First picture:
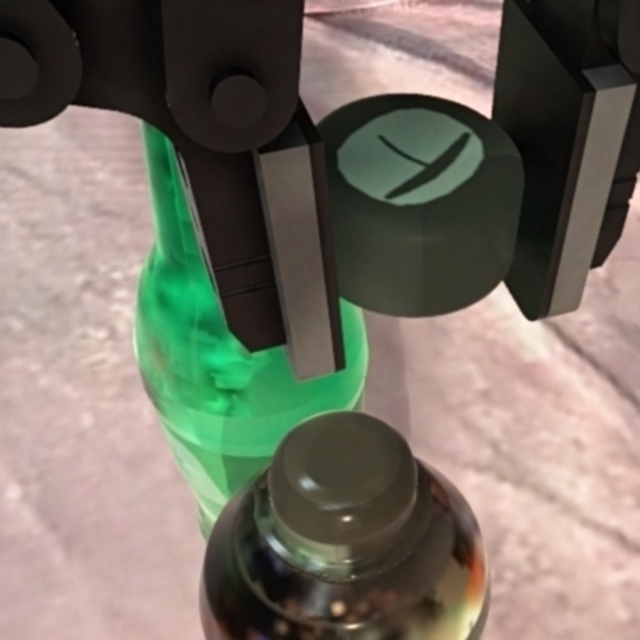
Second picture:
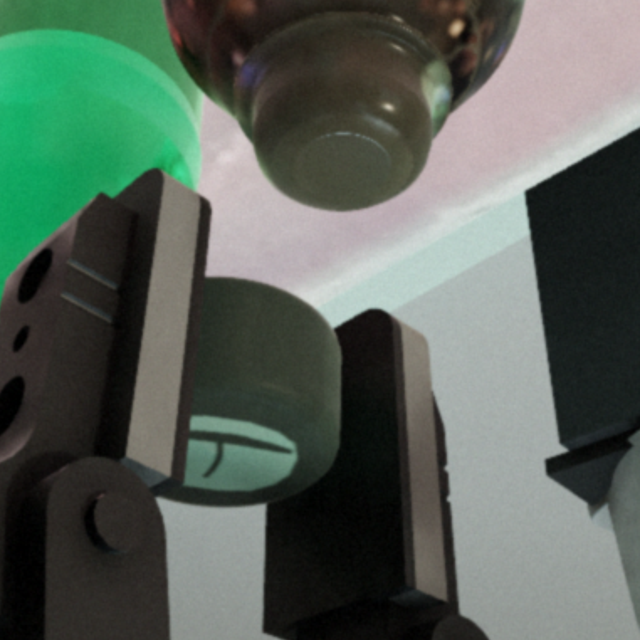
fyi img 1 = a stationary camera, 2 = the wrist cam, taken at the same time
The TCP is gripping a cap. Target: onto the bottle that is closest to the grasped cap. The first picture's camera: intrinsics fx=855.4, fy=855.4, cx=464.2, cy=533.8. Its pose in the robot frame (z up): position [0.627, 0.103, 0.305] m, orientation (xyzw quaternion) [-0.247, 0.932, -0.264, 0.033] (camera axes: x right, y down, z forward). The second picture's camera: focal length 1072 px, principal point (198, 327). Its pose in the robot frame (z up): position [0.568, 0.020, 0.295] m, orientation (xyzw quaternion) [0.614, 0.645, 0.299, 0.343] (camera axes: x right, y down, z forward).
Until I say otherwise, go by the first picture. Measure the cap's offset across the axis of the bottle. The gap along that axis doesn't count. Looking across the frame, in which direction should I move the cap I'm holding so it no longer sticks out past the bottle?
To the left.

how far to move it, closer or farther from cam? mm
closer, 10 mm
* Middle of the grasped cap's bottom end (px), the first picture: (409, 249)
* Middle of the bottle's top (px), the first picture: (341, 455)
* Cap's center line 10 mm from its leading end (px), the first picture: (409, 190)
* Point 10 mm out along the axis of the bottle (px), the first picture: (338, 418)
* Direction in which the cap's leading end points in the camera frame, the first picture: [-0.07, 0.50, 0.86]
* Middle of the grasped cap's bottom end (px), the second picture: (222, 345)
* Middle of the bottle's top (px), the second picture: (341, 169)
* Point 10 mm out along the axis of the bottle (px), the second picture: (341, 221)
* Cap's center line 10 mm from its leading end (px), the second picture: (217, 416)
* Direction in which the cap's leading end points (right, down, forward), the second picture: [0.06, -0.81, 0.59]
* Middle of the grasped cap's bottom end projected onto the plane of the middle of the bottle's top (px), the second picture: (237, 142)
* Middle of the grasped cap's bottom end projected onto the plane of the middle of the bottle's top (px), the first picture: (406, 405)
